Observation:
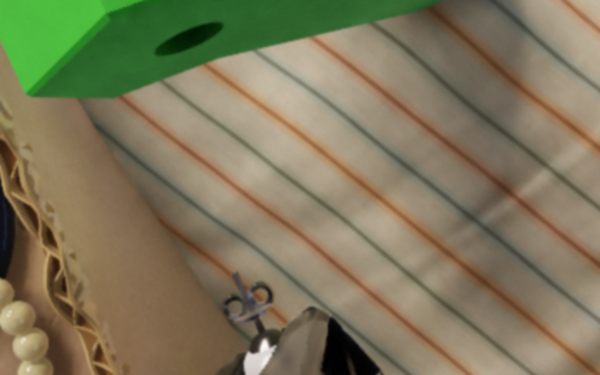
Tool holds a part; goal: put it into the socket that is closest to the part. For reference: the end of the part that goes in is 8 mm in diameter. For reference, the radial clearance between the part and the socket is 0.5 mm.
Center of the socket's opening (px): [189, 39]
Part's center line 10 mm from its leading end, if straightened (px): [269, 350]
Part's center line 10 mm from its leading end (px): [269, 347]
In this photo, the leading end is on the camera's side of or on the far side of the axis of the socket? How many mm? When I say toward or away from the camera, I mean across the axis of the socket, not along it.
4.6 mm to the camera's side
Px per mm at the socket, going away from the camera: 2.0
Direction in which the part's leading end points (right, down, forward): [-0.41, -0.90, -0.13]
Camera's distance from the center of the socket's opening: 8.1 cm
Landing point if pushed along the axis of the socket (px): [134, 51]
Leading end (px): [233, 271]
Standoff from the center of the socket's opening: 27.0 mm
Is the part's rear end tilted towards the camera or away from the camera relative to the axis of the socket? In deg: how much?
4 deg away
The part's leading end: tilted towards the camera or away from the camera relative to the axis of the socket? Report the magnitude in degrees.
4 deg towards
